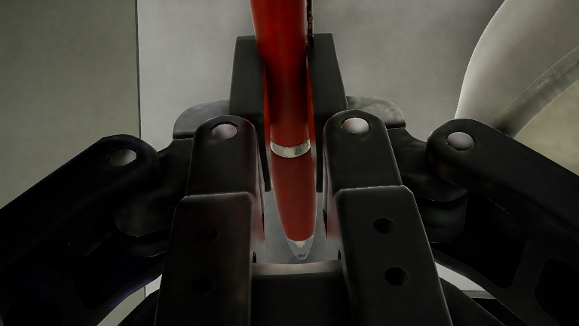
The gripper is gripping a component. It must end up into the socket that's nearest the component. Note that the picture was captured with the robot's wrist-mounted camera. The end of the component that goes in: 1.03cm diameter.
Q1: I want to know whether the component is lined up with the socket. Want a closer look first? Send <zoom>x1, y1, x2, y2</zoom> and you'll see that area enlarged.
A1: <zoom>230, 150, 380, 300</zoom>
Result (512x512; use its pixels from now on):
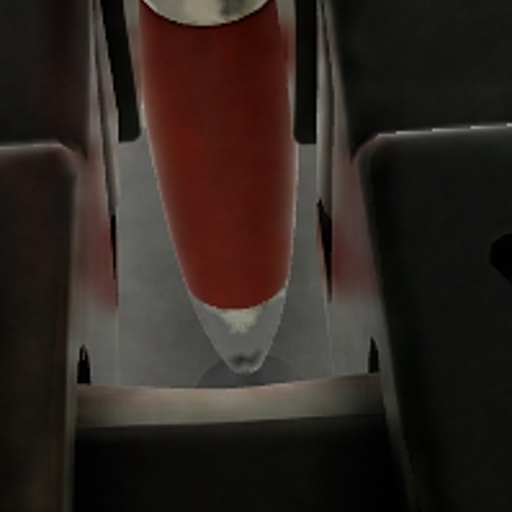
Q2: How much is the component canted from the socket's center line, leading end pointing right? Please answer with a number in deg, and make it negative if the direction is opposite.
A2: -1
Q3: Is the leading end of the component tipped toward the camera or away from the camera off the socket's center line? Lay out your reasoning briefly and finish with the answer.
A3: If it were straight, the component would be seen about 31° from end-on
It's seen about 37° from end-on
Its rear end leans 37 - 31 = 6° away from the camera, so its leading end points toward the camera
Answer: Toward
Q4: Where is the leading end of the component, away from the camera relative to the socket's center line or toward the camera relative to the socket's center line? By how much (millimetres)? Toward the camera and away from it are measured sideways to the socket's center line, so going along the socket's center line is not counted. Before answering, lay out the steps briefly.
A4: Leading end at (245, 362), socket at (250, 403)
Gap along the axis ≈ 7.5 mm
Pushed straight in, it lands at (250, 400)
Its miss has a component of 3.5 px away from the camera
Scale that way ≈ 8.69 px/mm
Offset = 3.5 / 8.69 = 0.4 mm
Answer: 0.4 mm away
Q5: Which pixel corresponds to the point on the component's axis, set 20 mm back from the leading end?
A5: (232, 231)
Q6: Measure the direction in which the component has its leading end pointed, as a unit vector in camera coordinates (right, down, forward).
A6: [0.07, 0.72, 0.69]
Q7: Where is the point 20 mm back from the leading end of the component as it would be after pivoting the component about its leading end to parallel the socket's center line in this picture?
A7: (230, 250)
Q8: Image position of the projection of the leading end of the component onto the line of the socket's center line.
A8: (245, 366)
